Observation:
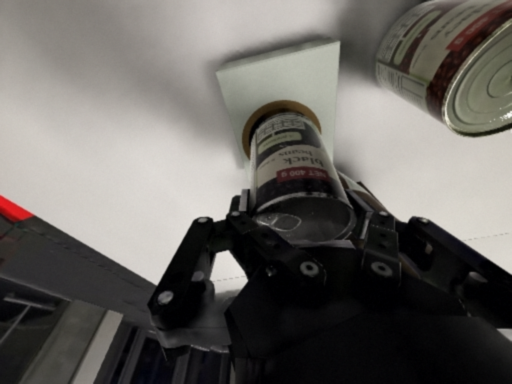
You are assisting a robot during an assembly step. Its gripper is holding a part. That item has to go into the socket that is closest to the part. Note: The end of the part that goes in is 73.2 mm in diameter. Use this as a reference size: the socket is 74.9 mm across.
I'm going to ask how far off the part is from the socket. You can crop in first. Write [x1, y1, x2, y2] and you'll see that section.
[190, 90, 430, 330]
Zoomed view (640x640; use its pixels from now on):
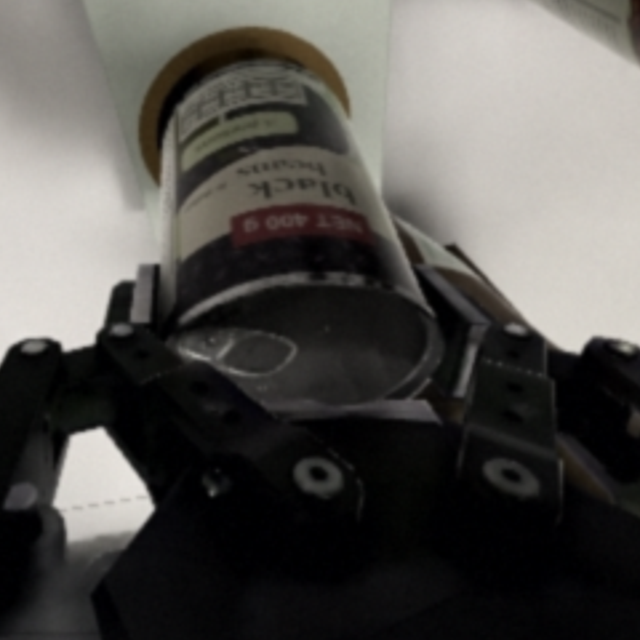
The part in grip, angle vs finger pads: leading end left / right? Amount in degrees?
0 deg
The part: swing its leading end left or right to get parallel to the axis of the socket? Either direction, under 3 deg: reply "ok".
ok
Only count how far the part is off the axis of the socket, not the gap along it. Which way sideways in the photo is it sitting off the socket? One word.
right
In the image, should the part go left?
Yes
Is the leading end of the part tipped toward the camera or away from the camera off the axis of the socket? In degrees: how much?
Toward, 5 deg
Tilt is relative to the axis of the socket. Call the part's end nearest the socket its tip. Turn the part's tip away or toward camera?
away
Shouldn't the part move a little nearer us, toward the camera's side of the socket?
No
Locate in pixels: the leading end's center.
(252, 146)
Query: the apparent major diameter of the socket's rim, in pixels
177 px
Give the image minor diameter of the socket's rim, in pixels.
156 px
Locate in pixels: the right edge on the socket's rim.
(331, 118)
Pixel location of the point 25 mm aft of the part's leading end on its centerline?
(259, 184)
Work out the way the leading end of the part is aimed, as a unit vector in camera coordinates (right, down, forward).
[-0.01, -0.73, 0.68]
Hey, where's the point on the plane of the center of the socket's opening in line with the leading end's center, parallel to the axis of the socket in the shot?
(249, 127)
